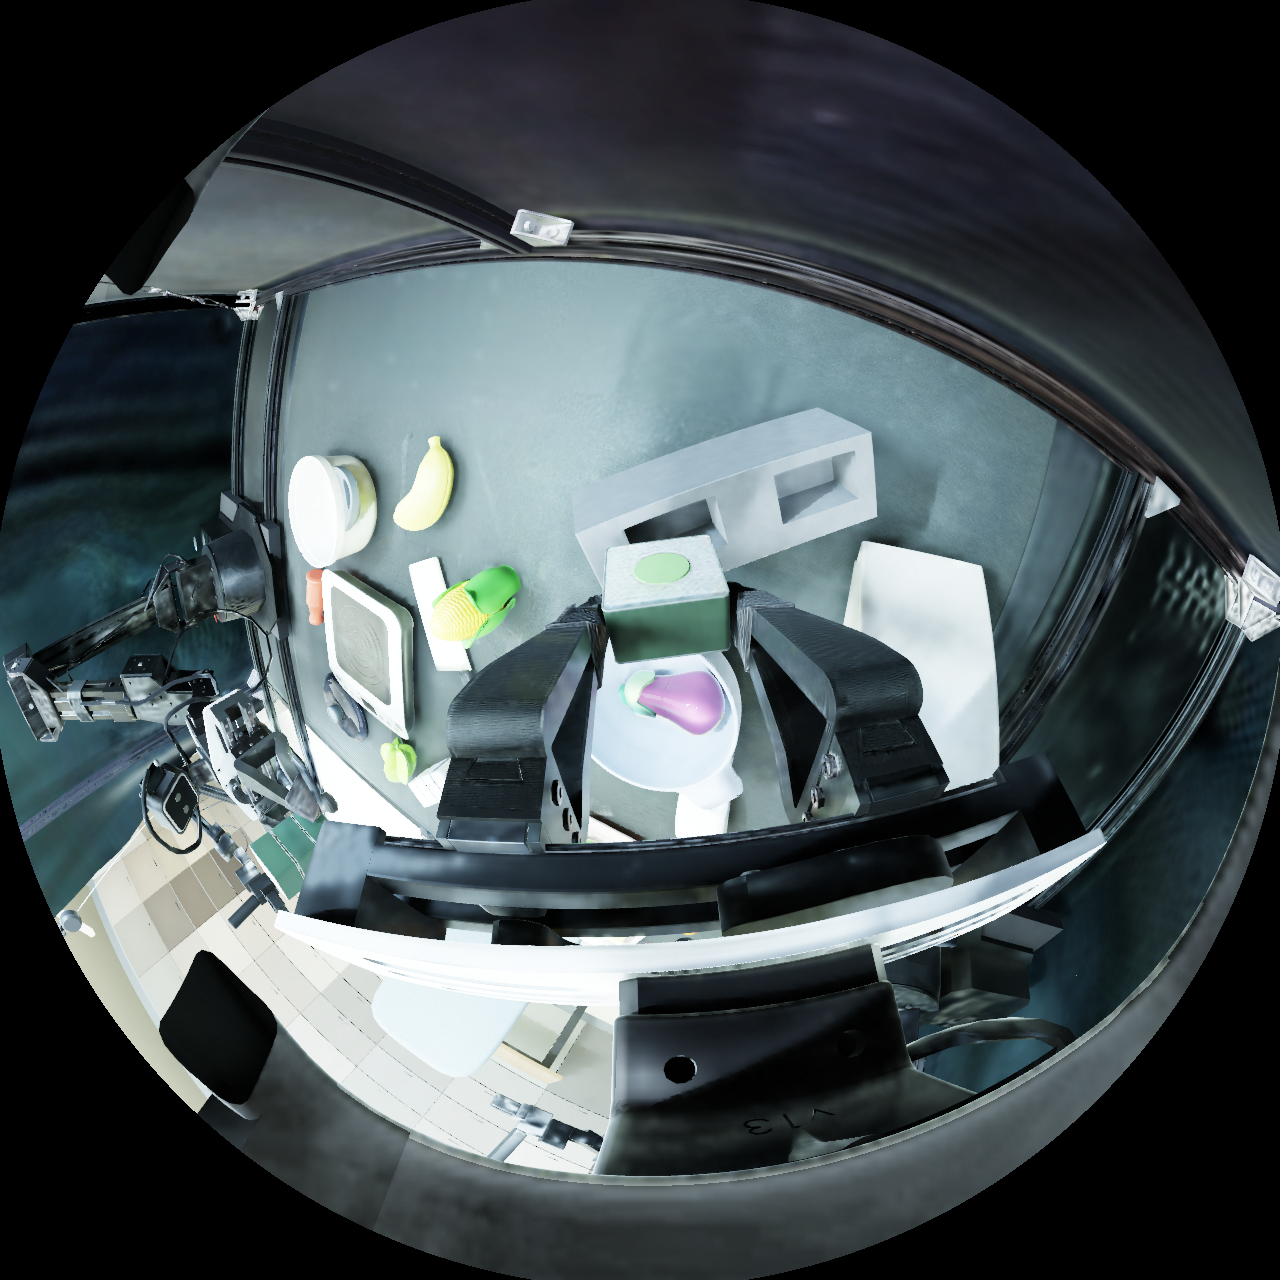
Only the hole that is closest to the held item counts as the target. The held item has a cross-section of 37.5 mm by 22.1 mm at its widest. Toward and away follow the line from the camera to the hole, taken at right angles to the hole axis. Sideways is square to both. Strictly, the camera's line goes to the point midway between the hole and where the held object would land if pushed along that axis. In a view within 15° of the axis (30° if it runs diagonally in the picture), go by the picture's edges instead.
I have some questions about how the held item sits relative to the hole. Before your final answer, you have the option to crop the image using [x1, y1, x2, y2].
[510, 470, 790, 750]
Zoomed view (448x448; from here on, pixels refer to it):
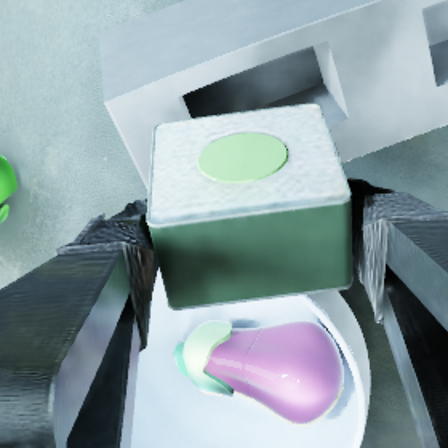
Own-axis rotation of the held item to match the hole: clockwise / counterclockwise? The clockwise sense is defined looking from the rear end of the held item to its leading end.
Counterclockwise
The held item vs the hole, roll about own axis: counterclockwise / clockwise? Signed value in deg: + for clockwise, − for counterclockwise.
11
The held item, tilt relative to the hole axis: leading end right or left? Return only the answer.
Right
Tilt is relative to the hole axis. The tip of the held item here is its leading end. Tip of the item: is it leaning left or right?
Right.
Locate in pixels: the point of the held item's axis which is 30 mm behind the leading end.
[252, 232]
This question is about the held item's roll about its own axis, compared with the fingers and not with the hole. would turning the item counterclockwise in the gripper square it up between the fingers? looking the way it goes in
no
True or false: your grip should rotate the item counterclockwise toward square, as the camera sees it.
False
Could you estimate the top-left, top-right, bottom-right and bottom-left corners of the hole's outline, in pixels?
[177, 96], [327, 40], [349, 119], [209, 171]
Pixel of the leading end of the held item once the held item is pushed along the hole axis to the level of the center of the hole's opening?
[227, 115]
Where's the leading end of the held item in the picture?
[242, 153]
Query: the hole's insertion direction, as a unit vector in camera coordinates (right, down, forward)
[-0.16, -0.63, 0.76]
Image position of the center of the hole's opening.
[266, 107]
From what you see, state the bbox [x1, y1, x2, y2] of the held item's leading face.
[153, 101, 325, 201]
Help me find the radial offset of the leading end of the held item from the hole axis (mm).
10.2 mm
